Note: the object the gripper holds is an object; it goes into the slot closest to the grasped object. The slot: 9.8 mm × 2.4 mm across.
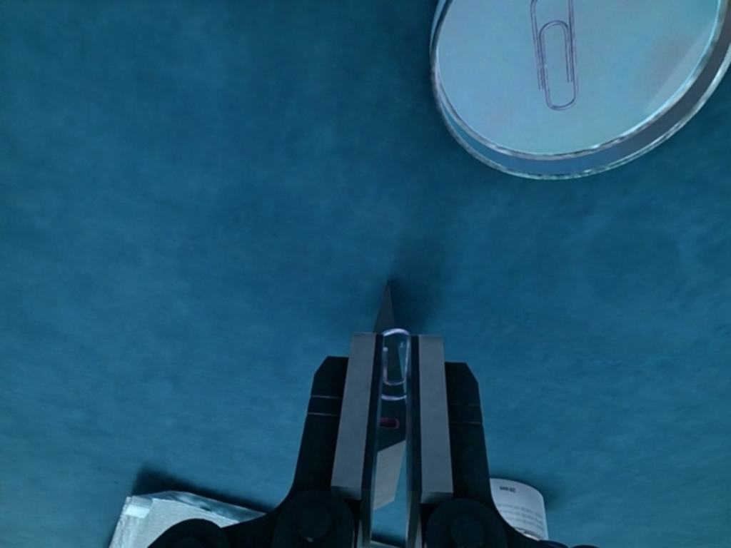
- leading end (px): (394, 399)
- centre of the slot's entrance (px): (378, 422)
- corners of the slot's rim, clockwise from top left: (359, 416), (397, 419), (396, 428), (359, 424)
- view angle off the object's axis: 30 degrees
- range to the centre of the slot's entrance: 15.1 cm

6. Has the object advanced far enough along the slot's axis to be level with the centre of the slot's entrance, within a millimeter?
no
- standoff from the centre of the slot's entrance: 11.1 mm

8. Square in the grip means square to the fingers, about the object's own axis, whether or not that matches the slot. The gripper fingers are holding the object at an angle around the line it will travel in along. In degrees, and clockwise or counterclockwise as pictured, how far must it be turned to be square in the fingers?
8 degrees, clockwise

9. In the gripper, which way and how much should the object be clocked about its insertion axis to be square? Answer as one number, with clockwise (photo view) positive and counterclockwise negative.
8°

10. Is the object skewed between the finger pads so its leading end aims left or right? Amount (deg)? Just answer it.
0 degrees

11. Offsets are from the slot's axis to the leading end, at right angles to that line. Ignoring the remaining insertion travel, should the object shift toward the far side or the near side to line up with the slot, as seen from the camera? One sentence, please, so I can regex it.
It should shift toward the near side.

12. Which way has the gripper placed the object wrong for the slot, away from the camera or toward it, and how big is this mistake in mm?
Away from the camera, 0.9 mm.

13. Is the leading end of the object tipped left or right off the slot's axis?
right

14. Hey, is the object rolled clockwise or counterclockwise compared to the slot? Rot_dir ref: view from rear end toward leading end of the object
counterclockwise
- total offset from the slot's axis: 3.4 mm
